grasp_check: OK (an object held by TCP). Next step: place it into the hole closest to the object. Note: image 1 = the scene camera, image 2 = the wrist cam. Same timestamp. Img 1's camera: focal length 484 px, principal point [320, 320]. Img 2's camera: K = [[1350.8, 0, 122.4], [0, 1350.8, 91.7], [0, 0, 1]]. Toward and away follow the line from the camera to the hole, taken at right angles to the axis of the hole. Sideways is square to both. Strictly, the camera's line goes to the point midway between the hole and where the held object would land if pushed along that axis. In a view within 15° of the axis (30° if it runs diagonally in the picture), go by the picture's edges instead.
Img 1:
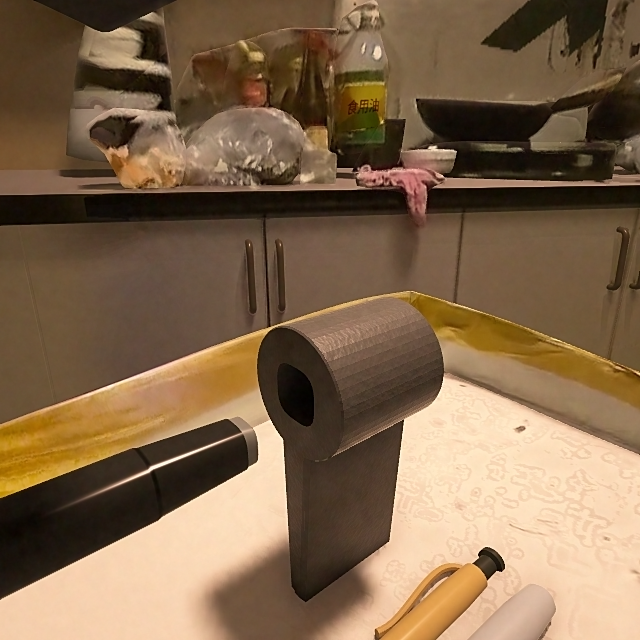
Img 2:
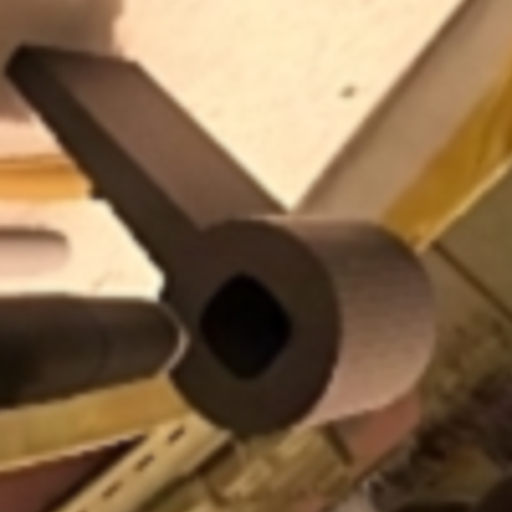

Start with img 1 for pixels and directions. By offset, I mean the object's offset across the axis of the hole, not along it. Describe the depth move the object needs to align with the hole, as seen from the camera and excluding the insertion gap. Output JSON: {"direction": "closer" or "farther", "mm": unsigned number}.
{"direction": "farther", "mm": 1}

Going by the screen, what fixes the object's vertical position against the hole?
Bring it higher

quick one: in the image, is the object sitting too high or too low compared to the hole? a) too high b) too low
b
